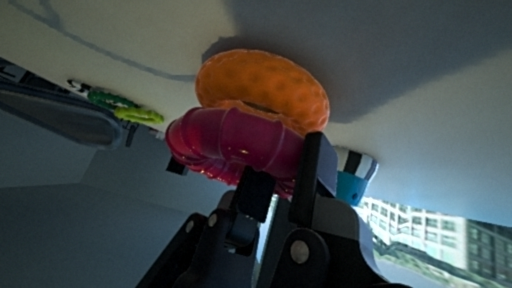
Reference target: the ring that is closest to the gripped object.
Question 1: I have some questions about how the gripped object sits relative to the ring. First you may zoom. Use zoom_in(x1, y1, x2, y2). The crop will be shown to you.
zoom_in(160, 0, 400, 240)
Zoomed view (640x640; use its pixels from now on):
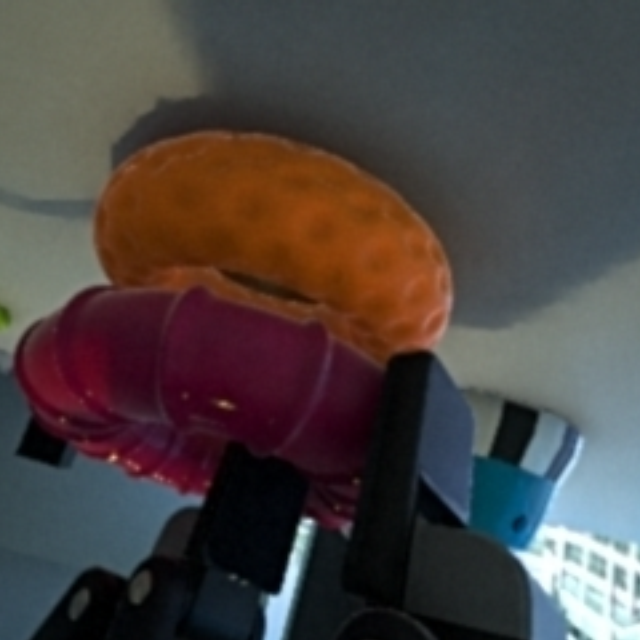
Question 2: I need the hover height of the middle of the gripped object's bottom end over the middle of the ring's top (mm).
14.1 mm
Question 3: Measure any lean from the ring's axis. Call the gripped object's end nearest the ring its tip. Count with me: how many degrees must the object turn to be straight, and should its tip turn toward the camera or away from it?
12 degrees, toward the camera.
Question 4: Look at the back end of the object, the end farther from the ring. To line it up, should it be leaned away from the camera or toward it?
Away
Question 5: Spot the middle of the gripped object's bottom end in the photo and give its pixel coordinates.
(241, 387)
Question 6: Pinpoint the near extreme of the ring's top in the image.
(274, 261)
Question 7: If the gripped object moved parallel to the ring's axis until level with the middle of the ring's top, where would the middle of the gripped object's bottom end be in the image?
(257, 337)
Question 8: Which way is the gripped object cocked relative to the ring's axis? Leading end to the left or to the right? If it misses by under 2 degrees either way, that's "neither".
neither
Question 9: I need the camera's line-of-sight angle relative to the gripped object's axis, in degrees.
66 degrees
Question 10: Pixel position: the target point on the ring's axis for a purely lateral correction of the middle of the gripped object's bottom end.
(237, 384)
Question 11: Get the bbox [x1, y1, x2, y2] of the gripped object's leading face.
[84, 280, 410, 449]
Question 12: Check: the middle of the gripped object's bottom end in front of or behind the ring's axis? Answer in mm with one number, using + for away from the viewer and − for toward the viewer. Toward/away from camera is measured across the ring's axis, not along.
+3.0
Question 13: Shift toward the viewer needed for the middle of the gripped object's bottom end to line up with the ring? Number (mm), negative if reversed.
+3.0
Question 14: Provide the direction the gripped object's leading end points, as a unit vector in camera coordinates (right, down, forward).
[0.25, -0.87, 0.42]
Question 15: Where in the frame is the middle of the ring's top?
(253, 332)
